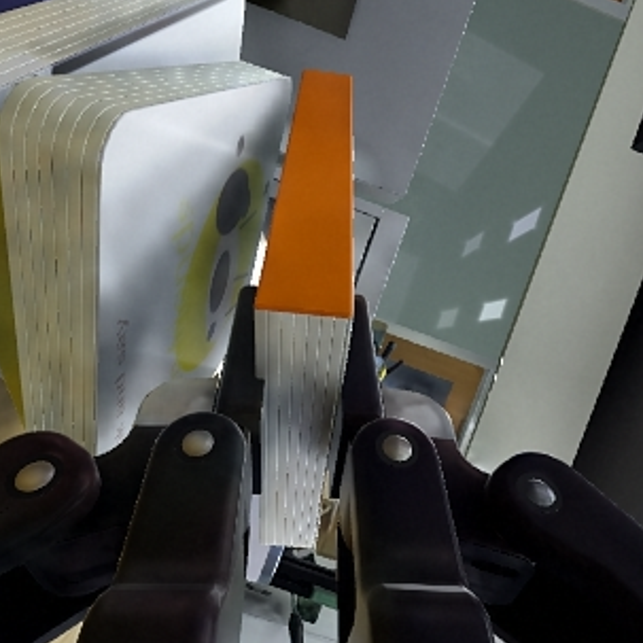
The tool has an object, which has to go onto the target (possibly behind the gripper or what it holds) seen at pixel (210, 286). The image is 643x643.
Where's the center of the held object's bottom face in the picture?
(279, 310)

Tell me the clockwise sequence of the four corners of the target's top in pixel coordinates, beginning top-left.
(102, 118), (296, 74), (240, 333), (99, 562)

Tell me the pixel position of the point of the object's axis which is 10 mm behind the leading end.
(315, 313)

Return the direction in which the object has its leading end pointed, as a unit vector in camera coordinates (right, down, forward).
[-0.99, -0.08, -0.06]

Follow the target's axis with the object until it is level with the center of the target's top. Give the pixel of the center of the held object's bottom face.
(220, 290)

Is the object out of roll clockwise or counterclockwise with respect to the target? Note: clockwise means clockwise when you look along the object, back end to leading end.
counterclockwise

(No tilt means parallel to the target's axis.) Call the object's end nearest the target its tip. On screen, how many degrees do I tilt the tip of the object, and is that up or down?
14°, up

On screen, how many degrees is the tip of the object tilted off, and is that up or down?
14°, down

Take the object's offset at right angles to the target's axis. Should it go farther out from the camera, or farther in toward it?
Farther in toward the camera, 12 mm.

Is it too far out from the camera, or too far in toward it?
Too far out from the camera, 12 mm.

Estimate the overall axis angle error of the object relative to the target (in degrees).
14 deg
